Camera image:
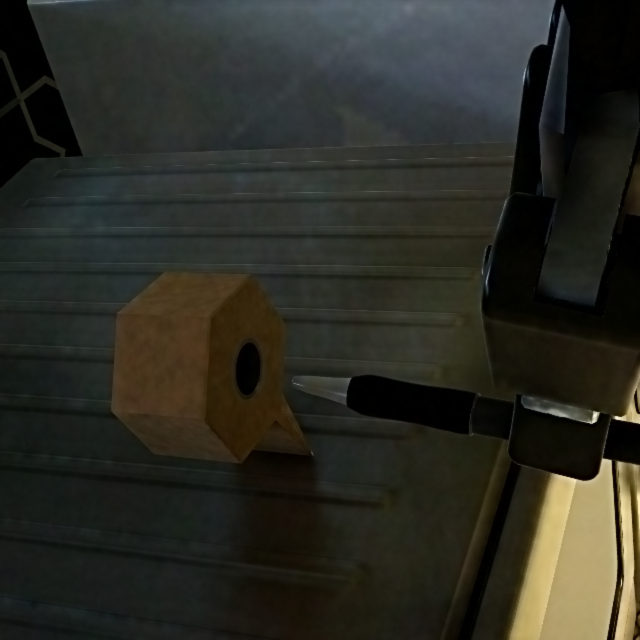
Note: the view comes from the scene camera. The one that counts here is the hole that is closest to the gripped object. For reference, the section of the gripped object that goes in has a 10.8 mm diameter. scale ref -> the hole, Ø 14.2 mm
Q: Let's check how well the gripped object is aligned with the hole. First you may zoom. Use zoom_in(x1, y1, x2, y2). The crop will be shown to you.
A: zoom_in(220, 180, 530, 490)
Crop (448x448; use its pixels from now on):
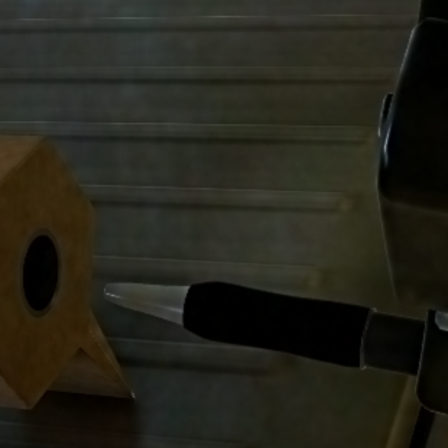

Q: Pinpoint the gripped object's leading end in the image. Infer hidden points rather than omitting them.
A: [106, 291]

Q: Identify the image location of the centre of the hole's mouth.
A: [41, 272]

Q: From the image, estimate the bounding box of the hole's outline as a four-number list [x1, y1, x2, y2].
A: [22, 234, 58, 310]

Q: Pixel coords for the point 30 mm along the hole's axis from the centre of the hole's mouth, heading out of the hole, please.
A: [189, 282]

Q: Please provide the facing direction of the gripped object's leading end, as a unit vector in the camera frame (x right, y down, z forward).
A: [-0.94, -0.15, 0.30]

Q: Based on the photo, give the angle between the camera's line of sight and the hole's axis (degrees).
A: 62

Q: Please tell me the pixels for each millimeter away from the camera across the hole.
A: 2.5

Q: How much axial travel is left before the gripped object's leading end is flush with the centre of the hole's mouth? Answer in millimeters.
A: 15.2 mm

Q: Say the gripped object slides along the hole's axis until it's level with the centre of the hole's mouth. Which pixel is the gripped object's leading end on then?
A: [31, 285]

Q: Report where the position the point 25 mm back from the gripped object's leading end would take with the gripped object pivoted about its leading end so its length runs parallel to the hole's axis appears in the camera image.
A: [235, 300]

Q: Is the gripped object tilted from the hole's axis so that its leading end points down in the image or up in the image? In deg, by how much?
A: 6° up

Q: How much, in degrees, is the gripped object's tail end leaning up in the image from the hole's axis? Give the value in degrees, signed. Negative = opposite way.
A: -6

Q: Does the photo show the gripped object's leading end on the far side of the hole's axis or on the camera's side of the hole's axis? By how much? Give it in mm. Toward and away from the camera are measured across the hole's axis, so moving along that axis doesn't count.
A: 3.3 mm to the camera's side

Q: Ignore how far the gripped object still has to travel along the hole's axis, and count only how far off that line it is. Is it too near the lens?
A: Yes

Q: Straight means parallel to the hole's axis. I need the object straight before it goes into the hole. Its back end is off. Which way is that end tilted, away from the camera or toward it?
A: Away from the camera.
